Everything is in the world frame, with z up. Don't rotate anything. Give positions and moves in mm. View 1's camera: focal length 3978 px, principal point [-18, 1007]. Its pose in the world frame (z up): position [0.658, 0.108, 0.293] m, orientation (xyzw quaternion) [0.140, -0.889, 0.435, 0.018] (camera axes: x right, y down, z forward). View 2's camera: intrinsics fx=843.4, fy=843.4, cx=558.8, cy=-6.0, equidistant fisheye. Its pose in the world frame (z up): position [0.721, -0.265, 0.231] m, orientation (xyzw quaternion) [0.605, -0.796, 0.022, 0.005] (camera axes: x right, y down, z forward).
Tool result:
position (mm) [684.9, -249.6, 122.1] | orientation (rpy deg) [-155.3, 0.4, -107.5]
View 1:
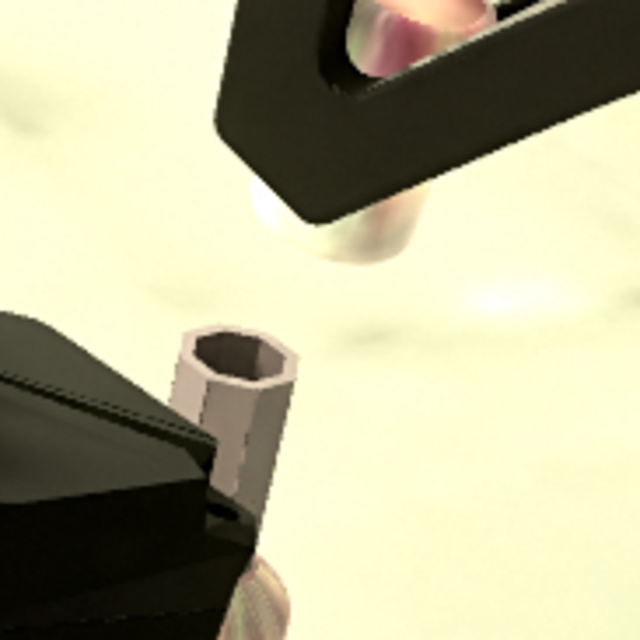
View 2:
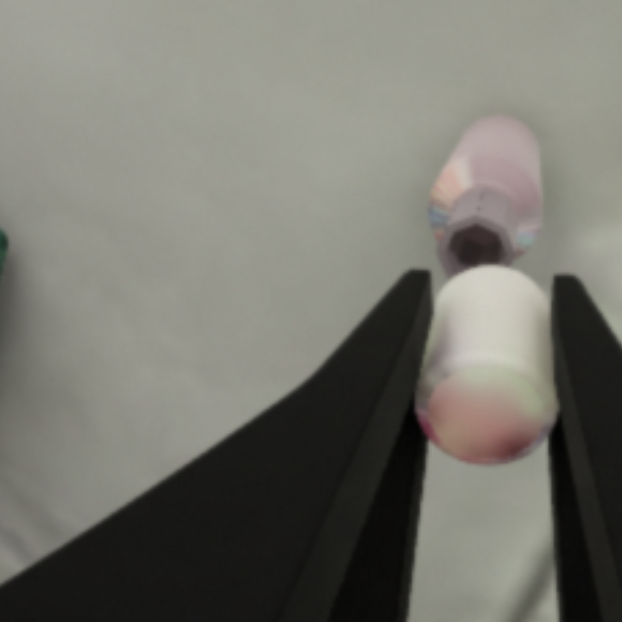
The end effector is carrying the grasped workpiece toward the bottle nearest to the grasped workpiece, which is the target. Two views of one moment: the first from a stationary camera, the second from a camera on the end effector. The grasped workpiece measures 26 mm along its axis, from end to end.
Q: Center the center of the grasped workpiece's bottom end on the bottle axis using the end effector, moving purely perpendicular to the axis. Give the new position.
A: [690.3, -247.8, 122.1]
